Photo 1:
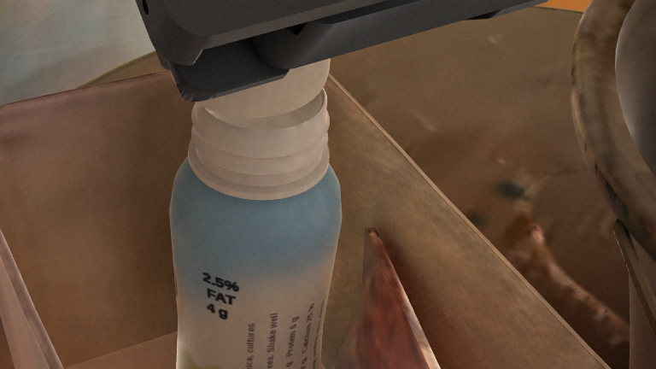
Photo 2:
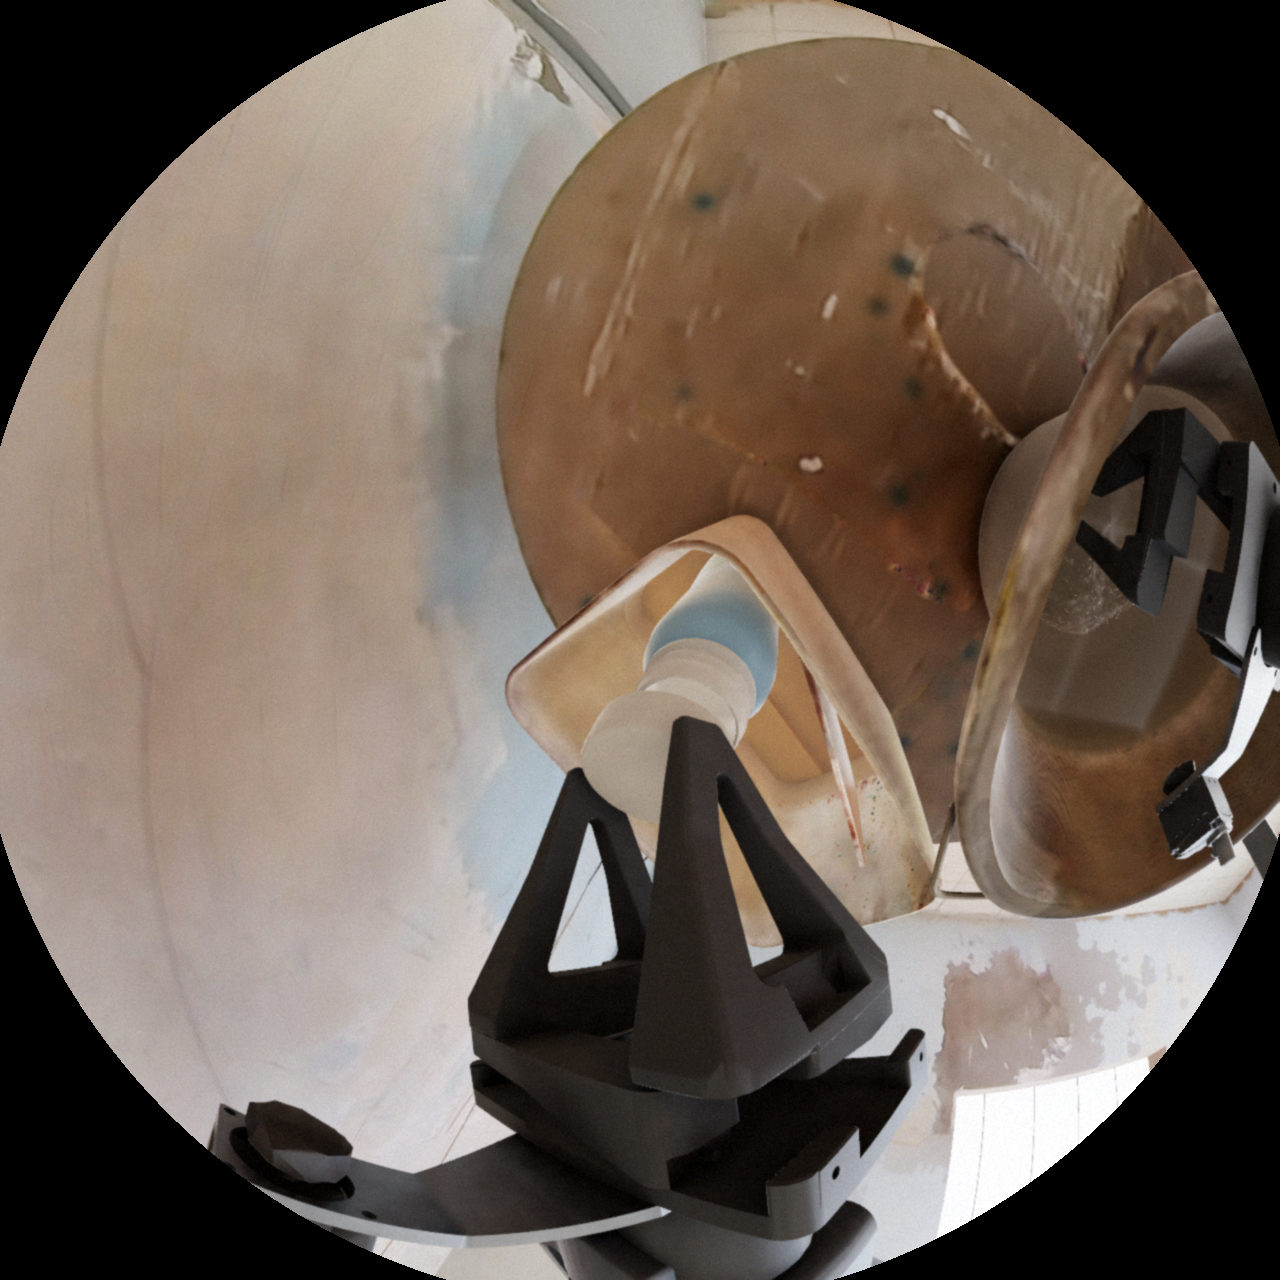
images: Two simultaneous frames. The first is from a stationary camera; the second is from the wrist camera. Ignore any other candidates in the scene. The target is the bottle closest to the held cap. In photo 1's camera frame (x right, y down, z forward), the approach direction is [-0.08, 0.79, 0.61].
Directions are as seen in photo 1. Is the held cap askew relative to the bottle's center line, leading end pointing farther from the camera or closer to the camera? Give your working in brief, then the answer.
Leading end at (249, 65)
10 mm back along its center line: (250, 34)
If it were straight, that would be at (250, 31)
The difference has a component of 2.5 px closer to the camera
At about 2.0 px/mm, that's 2.5 / 2.0 = 1.2 mm
Its tail end leans asin(1.2 / 10) = 7° that way, so its leading end points farther from the camera
Final answer: Farther
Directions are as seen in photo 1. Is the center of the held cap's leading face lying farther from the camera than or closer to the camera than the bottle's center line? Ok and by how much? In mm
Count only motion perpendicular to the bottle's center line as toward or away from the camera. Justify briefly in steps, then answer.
Photo 1: leading end at (249, 65), bottle at (262, 93)
Photo 2: leading end at (664, 745), bottle at (683, 725)
Let g be the gap along the axis, d the offset away from photo 1's camera, and s the offset to the right in photo 1
s ≈ -3.6 mm
In photo 1 it looks 7.1 mm out along the axis: 0.84 g + 0.55 d = 7.1
In photo 2 it looks 7.6 mm out along the axis: 0.63 g - 0.67 d - 0.39 s = 7.6
Solving: g = 9.0 mm, d = -0.8 mm
Final answer: Closer, 0.8 mm
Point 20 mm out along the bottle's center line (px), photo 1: (265, 27)
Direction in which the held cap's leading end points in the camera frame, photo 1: [-0.08, 0.71, 0.70]
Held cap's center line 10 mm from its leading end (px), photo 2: (654, 771)
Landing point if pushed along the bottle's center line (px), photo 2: (672, 727)
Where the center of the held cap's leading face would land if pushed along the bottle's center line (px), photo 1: (248, 94)
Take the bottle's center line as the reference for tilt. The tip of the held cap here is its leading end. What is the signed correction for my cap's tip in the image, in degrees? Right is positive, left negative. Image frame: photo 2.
4°
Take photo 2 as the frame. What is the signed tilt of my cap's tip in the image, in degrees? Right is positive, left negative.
-4°
